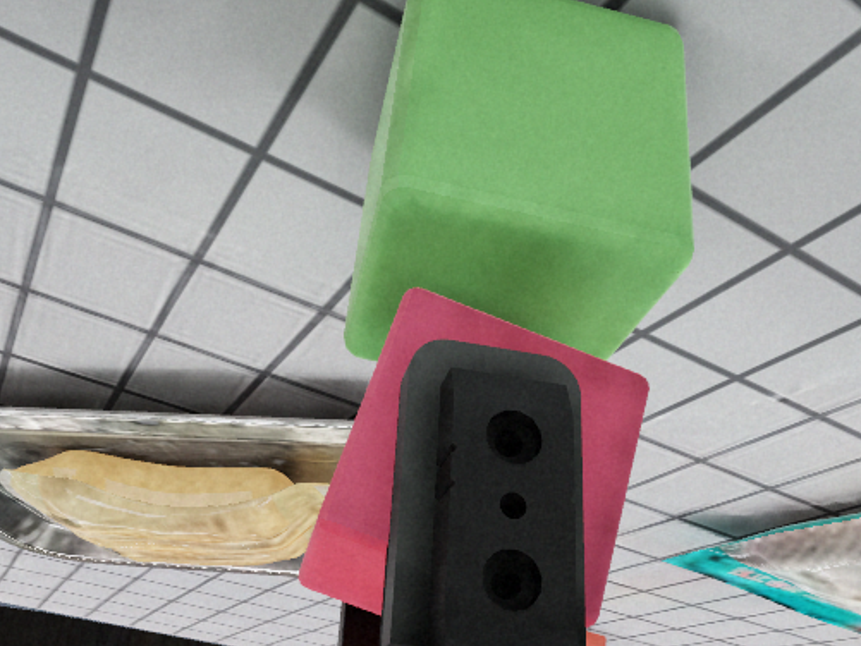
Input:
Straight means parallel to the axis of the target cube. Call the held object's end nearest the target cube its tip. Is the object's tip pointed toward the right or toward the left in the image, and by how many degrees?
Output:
Toward the right, 12°

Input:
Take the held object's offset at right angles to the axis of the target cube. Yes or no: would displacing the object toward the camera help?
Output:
No

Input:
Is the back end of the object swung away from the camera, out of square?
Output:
No
